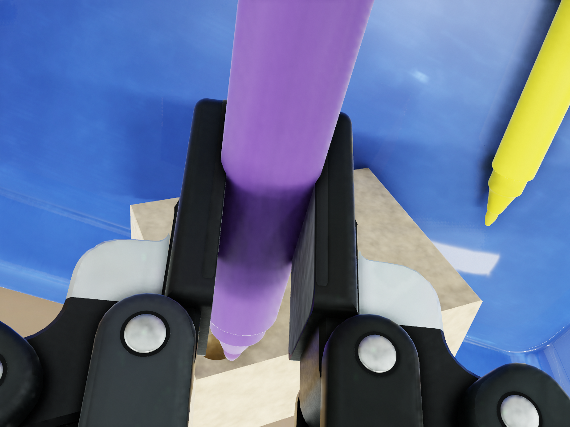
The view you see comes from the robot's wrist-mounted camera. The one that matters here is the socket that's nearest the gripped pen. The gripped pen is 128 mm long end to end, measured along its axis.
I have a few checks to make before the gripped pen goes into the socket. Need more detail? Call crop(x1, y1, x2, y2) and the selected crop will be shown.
crop(140, 247, 320, 427)
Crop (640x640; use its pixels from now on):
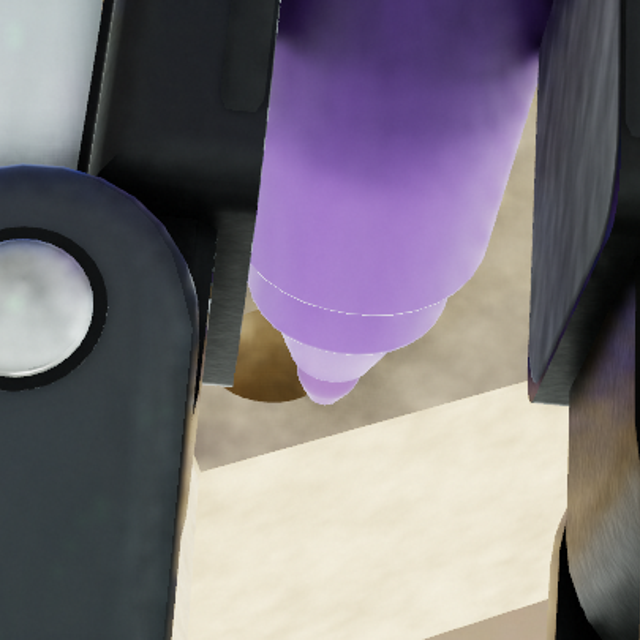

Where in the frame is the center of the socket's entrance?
[269, 356]

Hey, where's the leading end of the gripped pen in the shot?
[323, 395]

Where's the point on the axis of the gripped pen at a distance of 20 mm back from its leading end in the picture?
[350, 261]

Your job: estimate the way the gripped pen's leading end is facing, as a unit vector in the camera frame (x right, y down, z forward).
[-0.16, 0.61, 0.78]

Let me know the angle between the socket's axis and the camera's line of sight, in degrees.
38 degrees

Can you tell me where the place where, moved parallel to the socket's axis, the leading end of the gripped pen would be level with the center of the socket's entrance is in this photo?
[318, 434]

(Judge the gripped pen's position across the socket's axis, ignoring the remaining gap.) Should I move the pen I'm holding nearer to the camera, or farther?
I should move it farther.

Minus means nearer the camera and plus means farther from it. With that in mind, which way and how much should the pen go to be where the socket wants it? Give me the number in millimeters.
+6.5 mm

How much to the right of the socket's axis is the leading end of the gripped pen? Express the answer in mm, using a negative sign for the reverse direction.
4.1

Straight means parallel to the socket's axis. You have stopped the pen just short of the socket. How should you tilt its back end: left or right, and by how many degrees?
Left, 2°

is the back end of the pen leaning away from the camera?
no
